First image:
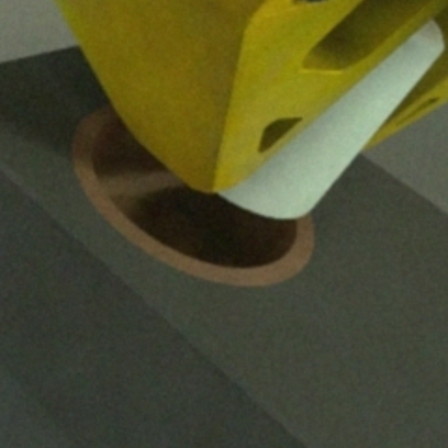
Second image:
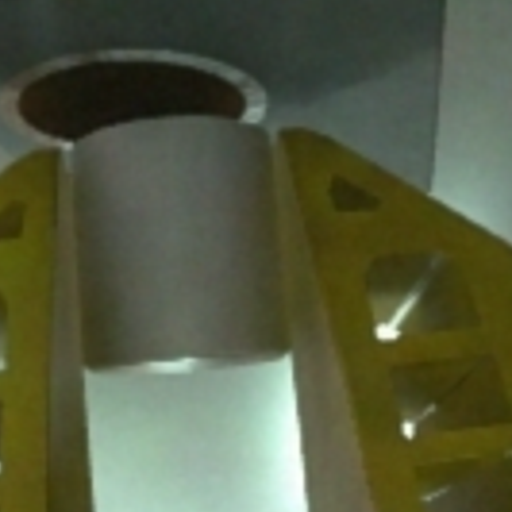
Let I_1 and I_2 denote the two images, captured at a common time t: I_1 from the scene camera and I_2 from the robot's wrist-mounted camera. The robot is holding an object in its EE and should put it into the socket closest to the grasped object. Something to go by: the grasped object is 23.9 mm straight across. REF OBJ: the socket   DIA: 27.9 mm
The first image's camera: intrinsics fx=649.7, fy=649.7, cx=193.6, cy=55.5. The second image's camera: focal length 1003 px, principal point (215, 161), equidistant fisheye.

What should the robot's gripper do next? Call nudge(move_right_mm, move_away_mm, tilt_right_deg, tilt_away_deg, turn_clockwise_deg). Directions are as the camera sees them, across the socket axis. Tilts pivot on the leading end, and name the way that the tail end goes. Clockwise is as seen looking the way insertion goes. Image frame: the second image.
nudge(-4.6, 0.0, -4, -5, 0)
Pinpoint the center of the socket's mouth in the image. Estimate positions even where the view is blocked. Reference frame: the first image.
(197, 180)
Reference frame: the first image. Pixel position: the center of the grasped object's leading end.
(236, 145)
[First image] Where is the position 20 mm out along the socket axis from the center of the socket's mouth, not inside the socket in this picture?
(268, 48)
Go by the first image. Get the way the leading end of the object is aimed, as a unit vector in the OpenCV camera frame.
[-0.50, 0.77, 0.39]
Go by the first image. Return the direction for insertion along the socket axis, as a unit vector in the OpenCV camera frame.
[-0.40, 0.83, 0.39]
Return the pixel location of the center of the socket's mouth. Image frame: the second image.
(131, 109)
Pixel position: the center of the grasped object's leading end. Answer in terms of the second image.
(170, 147)
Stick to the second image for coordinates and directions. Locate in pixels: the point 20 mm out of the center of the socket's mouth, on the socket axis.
(132, 271)
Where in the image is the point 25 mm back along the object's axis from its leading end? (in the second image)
(187, 358)
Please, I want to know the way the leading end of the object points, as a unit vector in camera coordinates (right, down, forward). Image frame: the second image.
[-0.09, -0.96, 0.25]
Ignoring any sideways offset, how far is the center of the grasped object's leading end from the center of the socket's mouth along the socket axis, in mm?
5 mm
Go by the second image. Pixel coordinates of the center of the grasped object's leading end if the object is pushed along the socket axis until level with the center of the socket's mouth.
(170, 109)
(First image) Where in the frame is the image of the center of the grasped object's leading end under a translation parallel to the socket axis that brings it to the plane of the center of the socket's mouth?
(220, 174)
